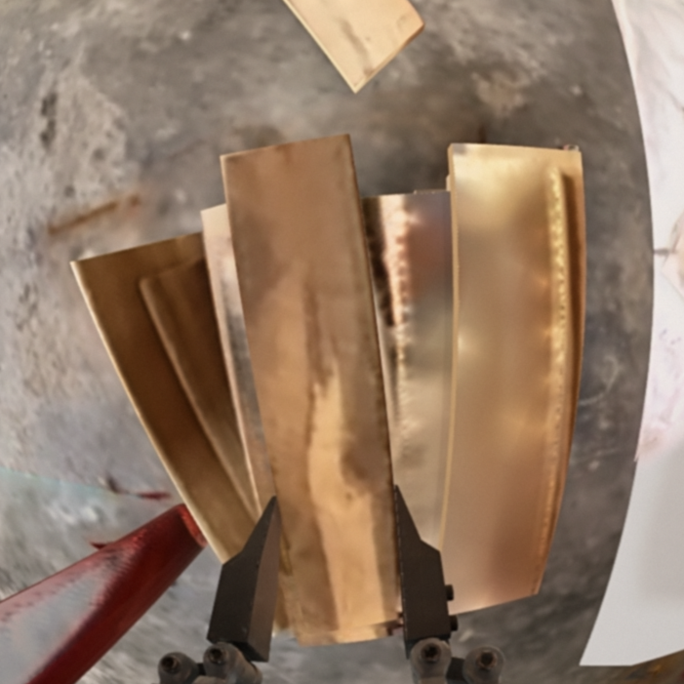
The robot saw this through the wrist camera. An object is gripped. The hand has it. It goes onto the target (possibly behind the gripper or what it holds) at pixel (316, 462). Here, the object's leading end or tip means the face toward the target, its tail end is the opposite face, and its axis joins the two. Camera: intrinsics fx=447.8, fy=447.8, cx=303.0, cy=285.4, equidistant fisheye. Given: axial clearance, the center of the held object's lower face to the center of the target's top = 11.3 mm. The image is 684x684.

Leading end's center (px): [330, 416]
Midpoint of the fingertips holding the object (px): [335, 493]
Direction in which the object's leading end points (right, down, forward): [0.16, -0.01, 0.99]
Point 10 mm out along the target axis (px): [312, 473]
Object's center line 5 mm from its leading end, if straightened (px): [329, 421]
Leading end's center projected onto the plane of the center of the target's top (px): [333, 406]

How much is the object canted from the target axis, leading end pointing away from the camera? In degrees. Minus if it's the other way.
2

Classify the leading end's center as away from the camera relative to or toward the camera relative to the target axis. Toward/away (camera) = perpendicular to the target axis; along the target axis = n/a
Toward

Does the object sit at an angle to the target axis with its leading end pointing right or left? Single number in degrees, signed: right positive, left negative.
1
